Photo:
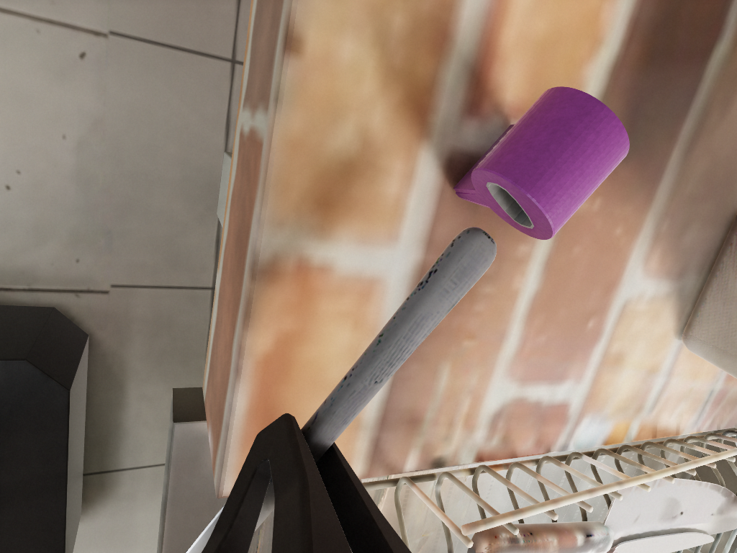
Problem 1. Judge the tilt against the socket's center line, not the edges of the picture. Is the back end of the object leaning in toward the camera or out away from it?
away

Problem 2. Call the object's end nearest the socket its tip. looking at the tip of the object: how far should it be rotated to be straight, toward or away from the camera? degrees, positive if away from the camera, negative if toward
+2.2°

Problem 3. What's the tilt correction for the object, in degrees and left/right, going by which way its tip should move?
1.9° right

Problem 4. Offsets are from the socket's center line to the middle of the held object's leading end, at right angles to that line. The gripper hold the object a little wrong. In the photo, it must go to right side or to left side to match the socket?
Left side

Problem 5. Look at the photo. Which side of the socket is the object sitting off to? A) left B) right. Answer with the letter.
B

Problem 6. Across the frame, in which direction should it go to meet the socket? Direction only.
left
